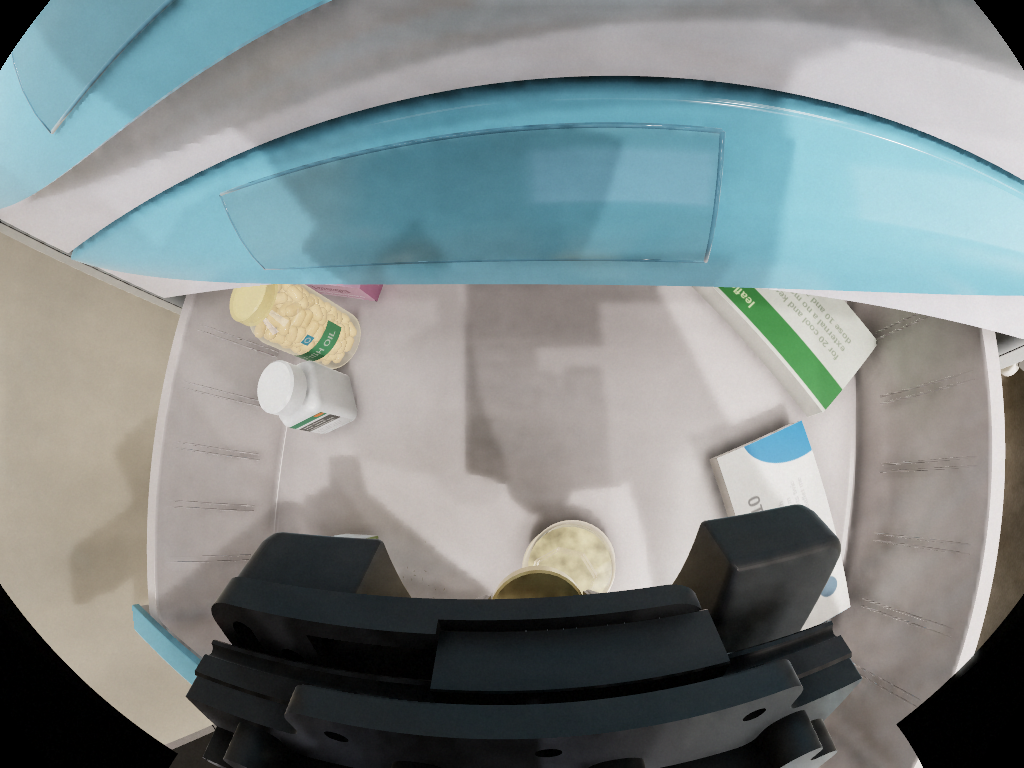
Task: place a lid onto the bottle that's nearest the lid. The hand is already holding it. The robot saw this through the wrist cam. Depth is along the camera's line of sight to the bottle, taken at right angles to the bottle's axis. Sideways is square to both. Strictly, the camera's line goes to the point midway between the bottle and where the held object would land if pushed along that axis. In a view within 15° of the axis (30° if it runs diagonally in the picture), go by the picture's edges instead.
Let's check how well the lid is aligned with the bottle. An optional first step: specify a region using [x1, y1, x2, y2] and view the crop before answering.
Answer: [480, 520, 660, 700]
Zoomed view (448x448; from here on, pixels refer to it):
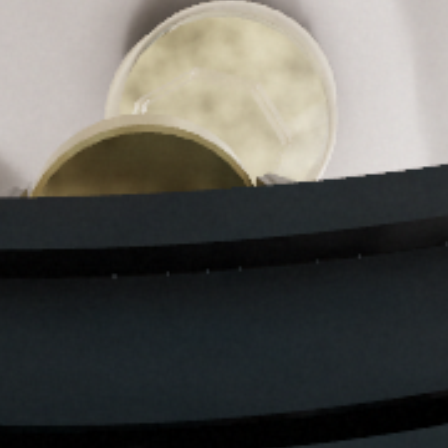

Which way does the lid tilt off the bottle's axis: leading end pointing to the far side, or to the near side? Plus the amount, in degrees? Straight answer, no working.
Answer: Far side, 7°

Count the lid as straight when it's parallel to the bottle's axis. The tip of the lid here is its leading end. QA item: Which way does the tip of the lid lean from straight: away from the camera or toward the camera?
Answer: The tip leans 7° away from the camera.

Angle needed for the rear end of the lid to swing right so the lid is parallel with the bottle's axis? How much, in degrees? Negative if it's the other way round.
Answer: -10

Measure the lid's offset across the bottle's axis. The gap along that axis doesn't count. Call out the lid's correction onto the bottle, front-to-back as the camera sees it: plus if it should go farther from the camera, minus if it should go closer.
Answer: -8 mm

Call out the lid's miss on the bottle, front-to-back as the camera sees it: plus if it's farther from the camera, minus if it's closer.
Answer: +8 mm

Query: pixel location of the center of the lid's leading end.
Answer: [142, 221]

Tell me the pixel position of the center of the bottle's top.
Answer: [204, 154]

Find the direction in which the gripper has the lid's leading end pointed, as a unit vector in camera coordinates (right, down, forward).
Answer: [0.03, 0.24, 0.97]

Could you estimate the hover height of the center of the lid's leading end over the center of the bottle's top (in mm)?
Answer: 25 mm

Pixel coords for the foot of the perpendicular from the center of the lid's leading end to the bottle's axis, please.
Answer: [185, 192]

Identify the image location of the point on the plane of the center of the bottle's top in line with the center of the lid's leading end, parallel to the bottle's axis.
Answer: [167, 179]
